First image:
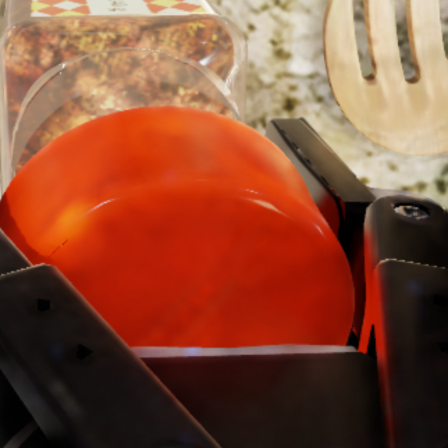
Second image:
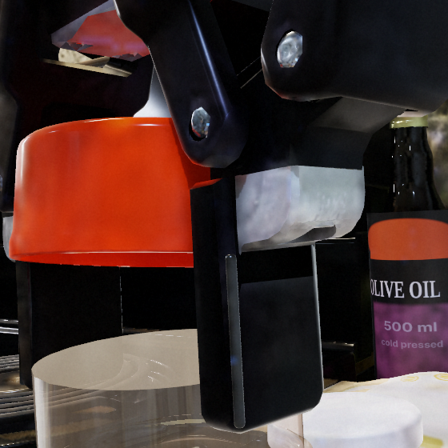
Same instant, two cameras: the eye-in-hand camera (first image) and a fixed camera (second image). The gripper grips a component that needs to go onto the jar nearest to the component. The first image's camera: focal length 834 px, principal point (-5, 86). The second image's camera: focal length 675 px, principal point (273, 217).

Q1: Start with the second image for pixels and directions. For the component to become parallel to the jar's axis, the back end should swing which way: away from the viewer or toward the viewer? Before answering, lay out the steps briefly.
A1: If it were straight, the component would be seen about 86° from end-on
It's seen about 93° from end-on
Its back end leans 93 - 86 = 7° away from the viewer, so its leading end points toward the viewer
Answer: Toward
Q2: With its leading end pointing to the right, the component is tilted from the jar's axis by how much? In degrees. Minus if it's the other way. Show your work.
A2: Leading end at (165, 262)
20 mm back along its center line: (167, 161)
If it were straight, that would be at (160, 159)
The difference has a component of 6.7 px to the right
At about 5.16 px/mm, that's 6.7 / 5.16 = 1.3 mm
Its back end leans asin(1.3 / 20) = 4° that way, so its leading end points to the left
Answer: -4
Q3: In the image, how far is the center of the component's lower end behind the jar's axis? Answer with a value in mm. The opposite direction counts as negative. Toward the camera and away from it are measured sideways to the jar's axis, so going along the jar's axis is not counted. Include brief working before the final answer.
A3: The second image: leading end at (165, 262), jar at (168, 352)
The first image: leading end at (148, 248), jar at (139, 203)
Let g be the gap along the axis, d the offset away from the second image's camera, and s the offset to the right in the second image
s ≈ 0.4 mm
In the second image it looks 17.2 mm out along the axis: 0.98 g + 0.19 d = 17.2
In the first image it looks 8.0 mm out along the axis: 0.46 g + 0.71 d + 0.53 s = 8.0
Solving: g = 17.6 mm, d = -0.5 mm
Answer: -0.5
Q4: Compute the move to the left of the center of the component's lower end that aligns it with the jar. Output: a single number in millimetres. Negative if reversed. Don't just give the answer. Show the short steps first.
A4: Leading end at (165, 262), jar at (168, 352)
Gap along the axis ≈ 17.6 mm
Pushed straight on, it lands at (170, 352)
Its miss has a component of 2.2 px to the right
Scale that way ≈ 5.19 px/mm
Offset = 2.2 / 5.19 = 0.4 mm
Answer: 0.4
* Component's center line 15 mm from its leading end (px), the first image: (166, 304)
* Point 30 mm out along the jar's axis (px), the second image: (160, 199)
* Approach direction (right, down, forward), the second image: [0.05, 1.00, 0.01]
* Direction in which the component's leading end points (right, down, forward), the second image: [0.00, 0.99, -0.11]
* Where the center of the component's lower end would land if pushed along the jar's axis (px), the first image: (136, 203)
